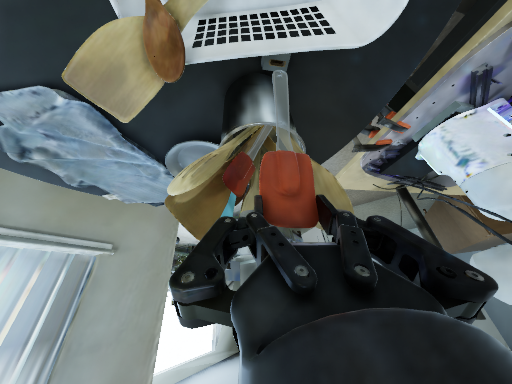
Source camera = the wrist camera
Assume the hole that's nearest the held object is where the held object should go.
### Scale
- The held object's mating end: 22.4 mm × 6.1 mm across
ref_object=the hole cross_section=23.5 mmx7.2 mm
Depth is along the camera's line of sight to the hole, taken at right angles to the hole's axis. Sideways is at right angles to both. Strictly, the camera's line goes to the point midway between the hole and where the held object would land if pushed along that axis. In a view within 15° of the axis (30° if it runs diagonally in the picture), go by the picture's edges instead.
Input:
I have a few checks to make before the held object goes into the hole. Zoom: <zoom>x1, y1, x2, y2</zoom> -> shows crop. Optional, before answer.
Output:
<zoom>230, 30, 330, 130</zoom>
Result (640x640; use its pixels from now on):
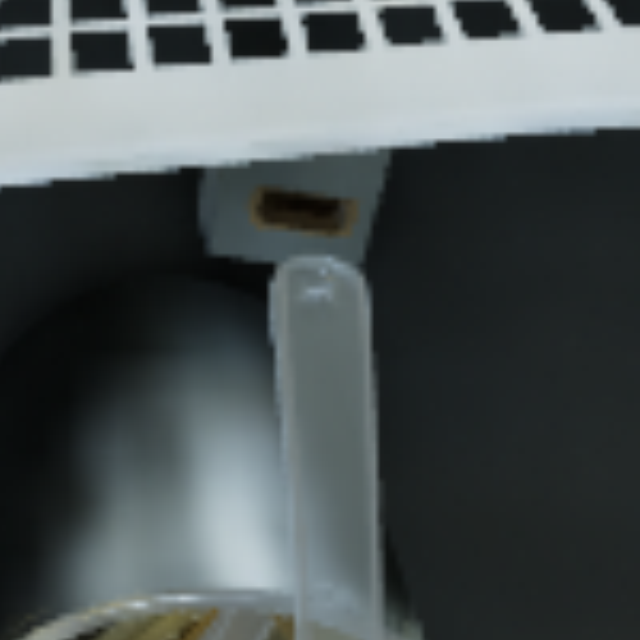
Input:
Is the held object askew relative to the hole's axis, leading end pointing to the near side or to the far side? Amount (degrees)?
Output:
Near side, 2°
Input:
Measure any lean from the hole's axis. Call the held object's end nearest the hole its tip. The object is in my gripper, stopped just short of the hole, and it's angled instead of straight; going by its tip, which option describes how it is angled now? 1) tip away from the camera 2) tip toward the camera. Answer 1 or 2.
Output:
2
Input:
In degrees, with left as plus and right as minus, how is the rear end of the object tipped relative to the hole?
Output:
+7°
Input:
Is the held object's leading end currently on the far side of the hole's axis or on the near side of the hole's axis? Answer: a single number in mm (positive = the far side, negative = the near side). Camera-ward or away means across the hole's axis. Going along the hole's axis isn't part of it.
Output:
1.8
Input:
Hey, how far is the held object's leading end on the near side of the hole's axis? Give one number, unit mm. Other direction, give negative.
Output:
-1.8
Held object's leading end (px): [315, 263]
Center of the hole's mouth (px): [302, 213]
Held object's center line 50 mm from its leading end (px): [325, 387]
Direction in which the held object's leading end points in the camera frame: [0.02, -0.89, 0.46]
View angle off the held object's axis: 28°
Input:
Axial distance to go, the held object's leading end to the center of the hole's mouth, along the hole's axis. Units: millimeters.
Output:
Unclear from this far: probably 0 to 31 mm. A closer look would help.
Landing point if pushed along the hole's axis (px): [302, 221]
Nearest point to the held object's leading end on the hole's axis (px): [315, 254]
